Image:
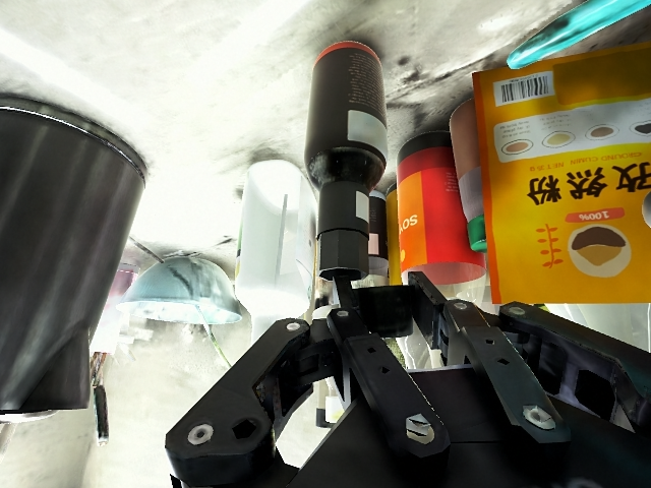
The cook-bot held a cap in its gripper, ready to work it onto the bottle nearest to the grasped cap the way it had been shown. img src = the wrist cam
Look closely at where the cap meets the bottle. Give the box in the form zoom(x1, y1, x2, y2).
zoom(270, 180, 500, 410)
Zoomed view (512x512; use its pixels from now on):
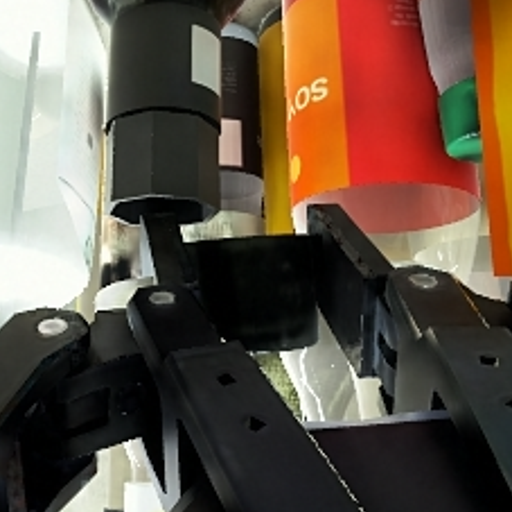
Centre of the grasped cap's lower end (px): [236, 239]
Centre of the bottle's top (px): [160, 212]
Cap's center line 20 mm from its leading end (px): [245, 328]
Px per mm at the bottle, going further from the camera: 1.2
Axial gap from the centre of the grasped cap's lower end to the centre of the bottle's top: 7.6 mm
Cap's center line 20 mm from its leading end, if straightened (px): [239, 328]
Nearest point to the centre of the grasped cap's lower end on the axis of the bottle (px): [160, 243]
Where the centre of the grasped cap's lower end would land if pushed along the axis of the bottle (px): [235, 208]
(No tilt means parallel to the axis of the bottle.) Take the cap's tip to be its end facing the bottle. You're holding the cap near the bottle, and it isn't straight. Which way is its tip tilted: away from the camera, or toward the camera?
toward
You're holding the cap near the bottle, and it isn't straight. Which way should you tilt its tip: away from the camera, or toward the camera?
away
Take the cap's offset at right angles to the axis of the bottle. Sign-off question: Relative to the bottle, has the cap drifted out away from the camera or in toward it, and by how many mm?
In toward the camera, 3.3 mm
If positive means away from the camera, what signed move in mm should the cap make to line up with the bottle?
+3.3 mm
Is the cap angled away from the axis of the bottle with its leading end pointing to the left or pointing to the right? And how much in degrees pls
Left, 5°
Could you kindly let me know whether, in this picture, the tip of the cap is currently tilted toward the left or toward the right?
The tip is tilted toward the left.
